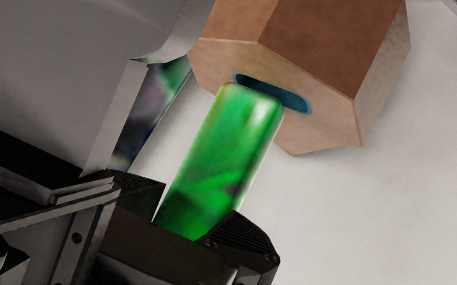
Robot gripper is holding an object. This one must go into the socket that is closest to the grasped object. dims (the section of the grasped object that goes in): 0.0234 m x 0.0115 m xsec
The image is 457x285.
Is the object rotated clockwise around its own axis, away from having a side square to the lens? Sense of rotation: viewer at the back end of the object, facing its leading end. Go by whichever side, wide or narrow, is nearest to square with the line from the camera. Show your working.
Across its leading end, its midline runs from (228, 83) to (285, 103)
Square to the camera, that would run from (228, 78) to (285, 108)
So it's rolled about 21° anticlockwise
=> No
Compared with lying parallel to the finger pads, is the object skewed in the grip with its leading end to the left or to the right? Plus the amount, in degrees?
1 degree right
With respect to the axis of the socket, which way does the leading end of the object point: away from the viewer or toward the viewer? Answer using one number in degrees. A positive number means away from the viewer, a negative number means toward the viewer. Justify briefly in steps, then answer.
Leading end at (256, 93)
50 mm back along its center line: (189, 223)
If it were straight, that would be at (189, 223)
The difference has a component of 0.1 px away from the viewer
At about 0.82 px/mm, that's 0.1 / 0.82 = 0.1 mm
Its back end leans asin(0.1 / 50) = 0° that way
=> 0
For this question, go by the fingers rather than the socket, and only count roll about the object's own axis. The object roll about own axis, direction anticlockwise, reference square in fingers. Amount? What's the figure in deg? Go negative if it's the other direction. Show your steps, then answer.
Across its leading end, its midline runs from (228, 83) to (285, 103)
Square in the fingers, that would run from (227, 80) to (285, 106)
So it's rolled about 10° anticlockwise
=> 10
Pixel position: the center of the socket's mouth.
(271, 93)
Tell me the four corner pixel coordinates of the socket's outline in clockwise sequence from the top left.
(233, 70), (304, 97), (309, 115), (239, 89)
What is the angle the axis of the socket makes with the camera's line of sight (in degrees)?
70
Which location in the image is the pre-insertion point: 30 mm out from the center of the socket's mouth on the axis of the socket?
(232, 170)
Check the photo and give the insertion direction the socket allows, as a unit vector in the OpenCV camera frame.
[0.43, -0.85, 0.31]
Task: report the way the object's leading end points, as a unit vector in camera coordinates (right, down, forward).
[0.44, -0.85, 0.31]
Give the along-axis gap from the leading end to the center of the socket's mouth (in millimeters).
1.9
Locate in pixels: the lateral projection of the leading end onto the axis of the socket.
(269, 98)
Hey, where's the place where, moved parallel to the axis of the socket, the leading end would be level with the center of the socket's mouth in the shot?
(259, 88)
